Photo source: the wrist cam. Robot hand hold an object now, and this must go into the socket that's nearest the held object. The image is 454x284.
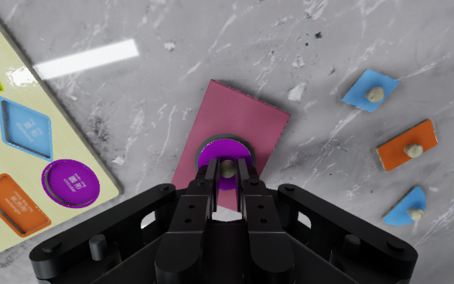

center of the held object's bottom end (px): x=225, y=164
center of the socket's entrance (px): x=225, y=163
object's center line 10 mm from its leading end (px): x=225, y=168
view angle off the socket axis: 22.1 degrees
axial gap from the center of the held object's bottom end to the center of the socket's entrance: 5 mm
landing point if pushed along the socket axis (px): x=225, y=161
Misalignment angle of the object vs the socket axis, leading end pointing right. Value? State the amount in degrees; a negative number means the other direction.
+2.9
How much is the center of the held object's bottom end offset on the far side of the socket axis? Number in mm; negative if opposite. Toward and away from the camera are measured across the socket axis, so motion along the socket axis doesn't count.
-1
